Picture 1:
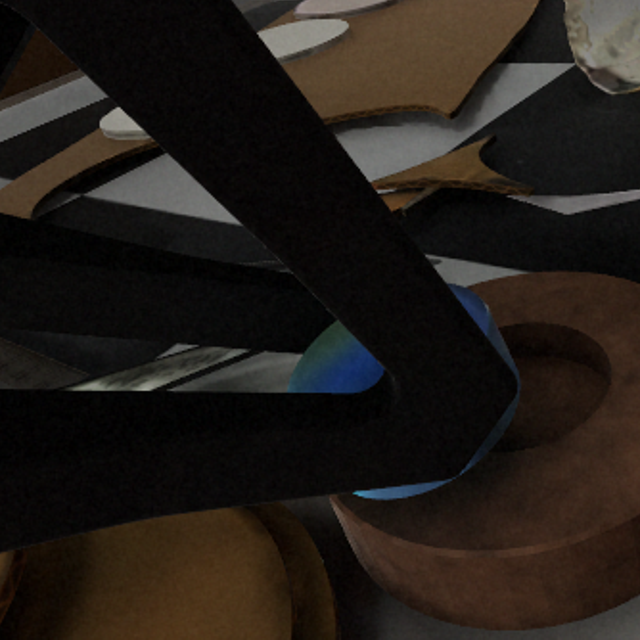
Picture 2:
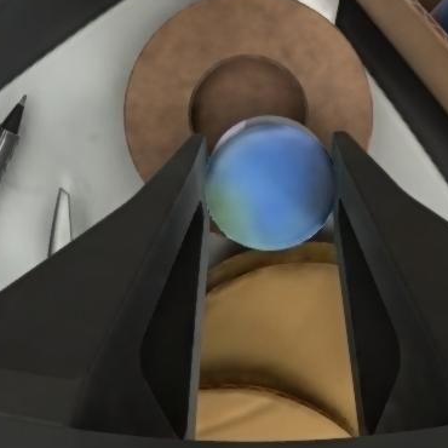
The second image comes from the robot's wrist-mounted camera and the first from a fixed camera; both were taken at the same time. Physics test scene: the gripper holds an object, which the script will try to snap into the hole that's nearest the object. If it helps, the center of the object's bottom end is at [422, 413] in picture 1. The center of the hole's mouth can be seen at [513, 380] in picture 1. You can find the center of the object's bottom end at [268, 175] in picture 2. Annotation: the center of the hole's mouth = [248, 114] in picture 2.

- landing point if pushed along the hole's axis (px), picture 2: [268, 174]
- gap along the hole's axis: 5 mm

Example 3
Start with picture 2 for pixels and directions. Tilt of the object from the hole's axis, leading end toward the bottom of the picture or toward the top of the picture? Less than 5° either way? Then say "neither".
up
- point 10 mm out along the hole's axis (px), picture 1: [500, 327]

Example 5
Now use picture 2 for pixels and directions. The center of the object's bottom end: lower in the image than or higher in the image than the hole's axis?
lower
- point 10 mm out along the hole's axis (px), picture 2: [248, 112]
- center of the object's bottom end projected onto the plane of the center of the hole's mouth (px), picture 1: [431, 437]
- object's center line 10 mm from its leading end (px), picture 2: [270, 187]
